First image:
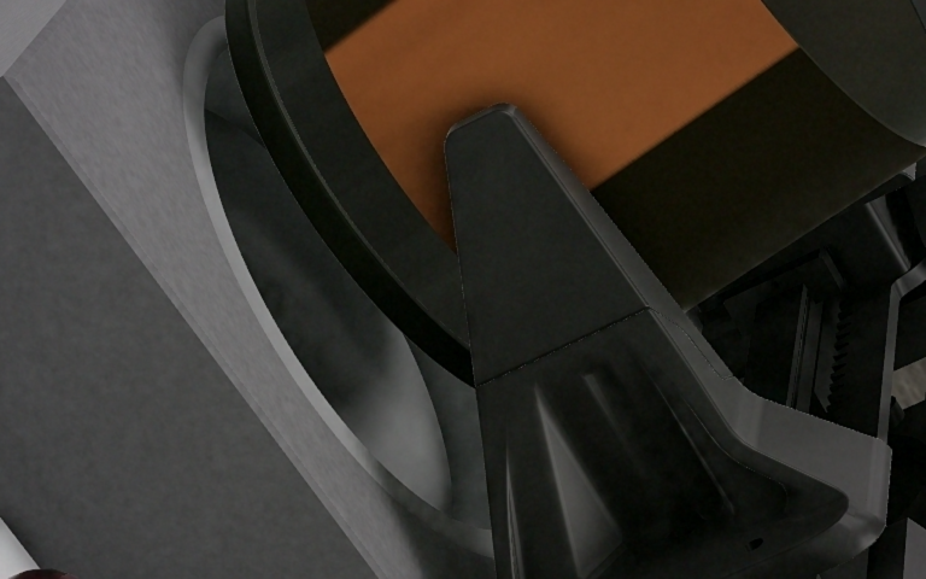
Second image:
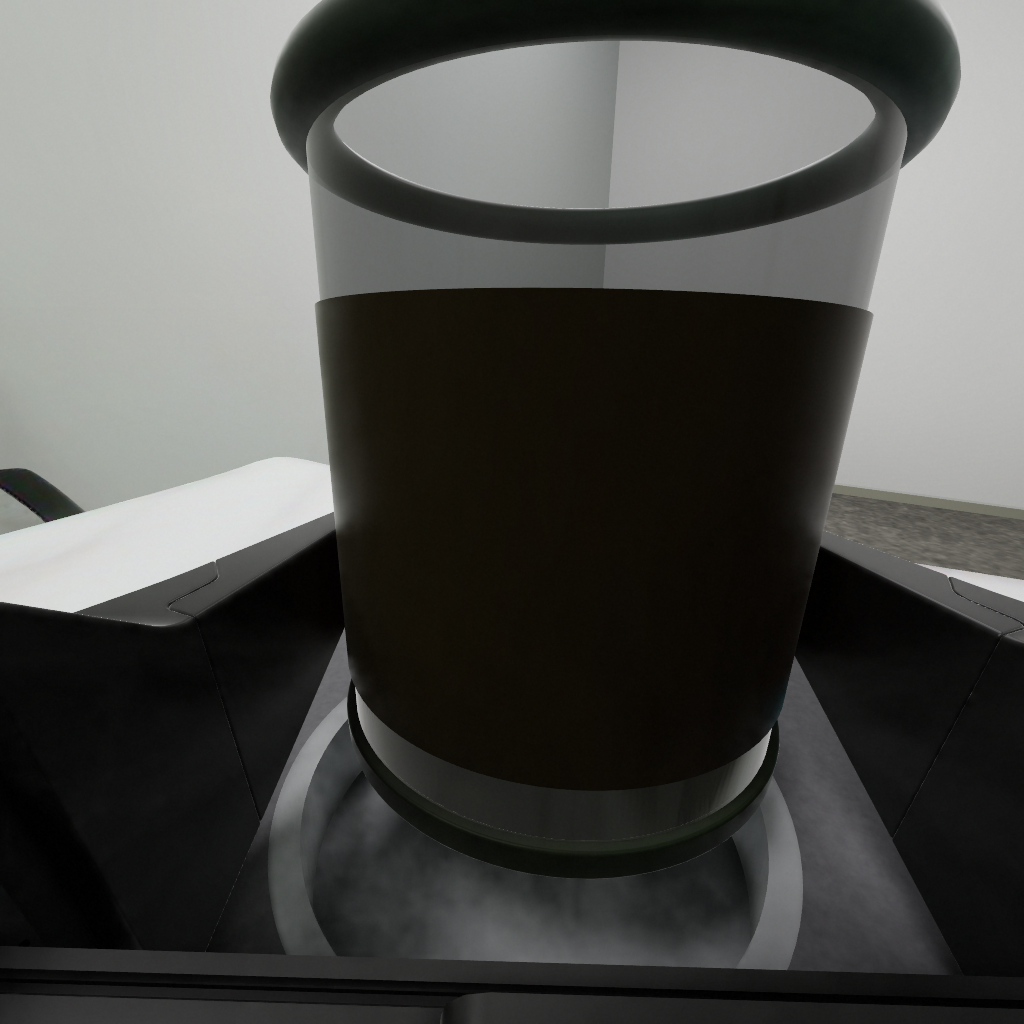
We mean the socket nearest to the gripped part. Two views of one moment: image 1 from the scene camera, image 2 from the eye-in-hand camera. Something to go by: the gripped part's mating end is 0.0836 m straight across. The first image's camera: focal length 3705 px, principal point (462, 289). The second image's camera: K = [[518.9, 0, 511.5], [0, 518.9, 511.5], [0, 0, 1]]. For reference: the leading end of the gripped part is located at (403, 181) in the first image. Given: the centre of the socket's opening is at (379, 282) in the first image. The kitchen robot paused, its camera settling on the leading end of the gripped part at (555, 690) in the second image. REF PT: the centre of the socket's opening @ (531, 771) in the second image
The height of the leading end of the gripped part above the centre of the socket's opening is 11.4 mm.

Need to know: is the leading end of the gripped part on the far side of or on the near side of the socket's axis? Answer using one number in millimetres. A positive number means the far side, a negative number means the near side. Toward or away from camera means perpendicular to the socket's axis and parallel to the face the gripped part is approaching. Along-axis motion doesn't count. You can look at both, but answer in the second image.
10.8
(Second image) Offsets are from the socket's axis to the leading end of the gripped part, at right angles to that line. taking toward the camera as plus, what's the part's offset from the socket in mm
-10.8 mm
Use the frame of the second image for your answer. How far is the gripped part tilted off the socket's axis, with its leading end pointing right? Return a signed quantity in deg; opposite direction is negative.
0
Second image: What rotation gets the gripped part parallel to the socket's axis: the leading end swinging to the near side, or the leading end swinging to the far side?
far side
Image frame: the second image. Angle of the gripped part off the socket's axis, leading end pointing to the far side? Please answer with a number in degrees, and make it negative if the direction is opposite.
-4
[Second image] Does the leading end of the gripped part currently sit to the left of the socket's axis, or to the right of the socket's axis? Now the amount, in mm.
4.3 mm right
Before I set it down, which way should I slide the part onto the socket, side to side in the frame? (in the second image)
Left
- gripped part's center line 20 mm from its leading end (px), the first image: (503, 109)
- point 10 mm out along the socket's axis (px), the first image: (430, 251)
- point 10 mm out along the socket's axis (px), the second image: (532, 732)
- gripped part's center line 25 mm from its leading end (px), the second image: (562, 581)
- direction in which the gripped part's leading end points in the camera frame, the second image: [-0.03, 0.96, 0.29]
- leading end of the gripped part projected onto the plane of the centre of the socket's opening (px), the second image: (553, 732)
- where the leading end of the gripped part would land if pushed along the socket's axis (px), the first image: (345, 216)
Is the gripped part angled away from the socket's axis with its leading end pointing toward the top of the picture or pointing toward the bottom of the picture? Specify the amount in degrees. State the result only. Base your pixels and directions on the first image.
4° down
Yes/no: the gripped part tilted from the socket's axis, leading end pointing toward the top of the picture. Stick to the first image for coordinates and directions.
no
